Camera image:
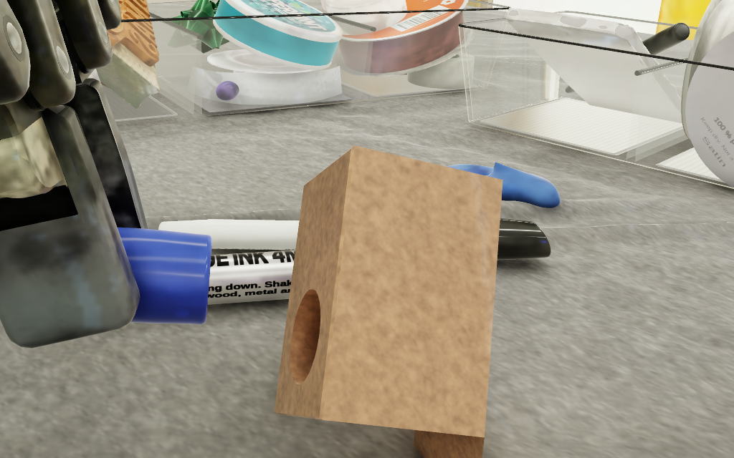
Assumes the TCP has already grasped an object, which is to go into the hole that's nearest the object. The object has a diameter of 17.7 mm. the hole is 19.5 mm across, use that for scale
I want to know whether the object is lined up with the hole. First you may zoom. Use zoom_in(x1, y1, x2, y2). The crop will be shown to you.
zoom_in(110, 108, 460, 458)
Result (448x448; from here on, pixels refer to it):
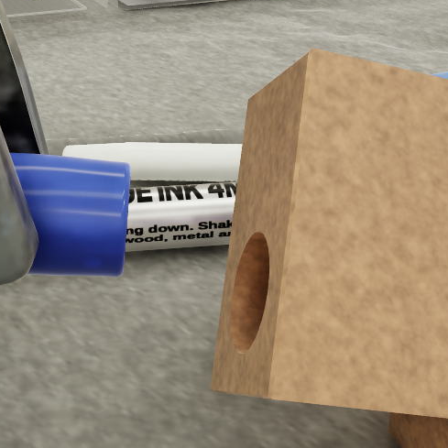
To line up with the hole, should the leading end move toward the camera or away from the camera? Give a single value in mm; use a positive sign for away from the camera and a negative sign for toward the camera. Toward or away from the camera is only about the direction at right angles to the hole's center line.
3.8
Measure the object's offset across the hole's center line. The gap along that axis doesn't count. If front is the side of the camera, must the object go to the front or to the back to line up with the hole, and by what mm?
To the back, 3.8 mm.
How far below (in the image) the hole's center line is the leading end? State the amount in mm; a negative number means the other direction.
-8.1
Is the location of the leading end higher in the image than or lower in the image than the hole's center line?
Higher
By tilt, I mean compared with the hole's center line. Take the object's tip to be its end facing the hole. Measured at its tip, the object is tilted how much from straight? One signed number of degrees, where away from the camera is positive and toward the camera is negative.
-9.5°
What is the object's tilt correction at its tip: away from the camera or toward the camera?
The tip needs 9.5° away from the camera.
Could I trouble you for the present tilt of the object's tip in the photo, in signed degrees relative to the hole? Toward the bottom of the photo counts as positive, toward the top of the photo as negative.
-5.5°
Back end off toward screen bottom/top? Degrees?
Toward screen bottom, 5.5°
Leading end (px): [127, 219]
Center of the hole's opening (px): [249, 292]
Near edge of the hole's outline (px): [266, 296]
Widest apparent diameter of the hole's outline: 123 px
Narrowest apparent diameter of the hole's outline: 34 px
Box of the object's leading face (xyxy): [123, 162, 131, 277]
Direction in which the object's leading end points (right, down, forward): [0.98, 0.07, 0.18]
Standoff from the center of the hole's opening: 21.6 mm
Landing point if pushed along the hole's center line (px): [264, 242]
